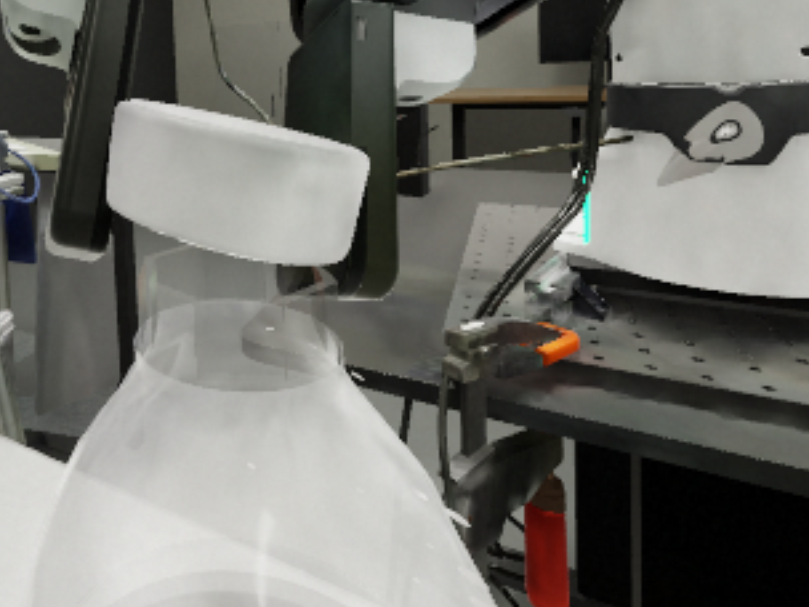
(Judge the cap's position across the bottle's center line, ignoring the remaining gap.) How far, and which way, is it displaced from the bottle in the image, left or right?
1.5 mm left

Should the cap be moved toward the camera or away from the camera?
away from the camera

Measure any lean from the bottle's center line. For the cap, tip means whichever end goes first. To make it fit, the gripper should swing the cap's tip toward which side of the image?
Right

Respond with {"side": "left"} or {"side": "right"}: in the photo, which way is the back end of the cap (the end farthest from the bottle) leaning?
{"side": "right"}

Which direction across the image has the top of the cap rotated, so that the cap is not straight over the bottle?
Right
